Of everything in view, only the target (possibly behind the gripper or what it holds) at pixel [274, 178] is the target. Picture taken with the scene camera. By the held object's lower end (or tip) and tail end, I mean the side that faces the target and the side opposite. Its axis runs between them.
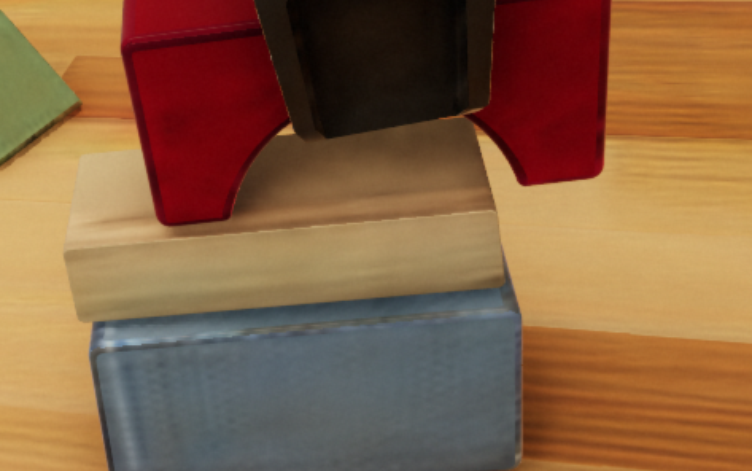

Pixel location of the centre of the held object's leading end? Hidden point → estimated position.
(367, 143)
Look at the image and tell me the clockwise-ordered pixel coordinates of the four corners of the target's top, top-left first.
(76, 151), (474, 112), (500, 210), (59, 250)
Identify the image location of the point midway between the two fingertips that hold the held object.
(379, 30)
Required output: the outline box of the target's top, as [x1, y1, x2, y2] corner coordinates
[59, 112, 500, 250]
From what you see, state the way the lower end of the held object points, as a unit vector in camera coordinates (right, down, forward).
[0.16, 0.77, 0.62]
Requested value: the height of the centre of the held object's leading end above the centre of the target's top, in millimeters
2 mm
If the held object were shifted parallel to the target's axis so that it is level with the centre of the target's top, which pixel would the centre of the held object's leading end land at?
(368, 154)
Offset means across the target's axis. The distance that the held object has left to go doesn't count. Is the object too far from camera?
Yes
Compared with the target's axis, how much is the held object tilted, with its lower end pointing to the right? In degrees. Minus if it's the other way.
0.9
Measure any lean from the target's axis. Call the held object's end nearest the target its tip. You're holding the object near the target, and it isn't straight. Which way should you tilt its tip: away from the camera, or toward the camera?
toward
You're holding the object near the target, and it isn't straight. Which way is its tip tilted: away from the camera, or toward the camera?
away
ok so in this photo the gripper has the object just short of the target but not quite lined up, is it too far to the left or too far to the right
too far to the right
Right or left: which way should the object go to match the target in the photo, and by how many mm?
Left, 14 mm
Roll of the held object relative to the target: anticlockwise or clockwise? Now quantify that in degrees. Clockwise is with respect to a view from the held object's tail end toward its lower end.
Anticlockwise, 0.9 degrees
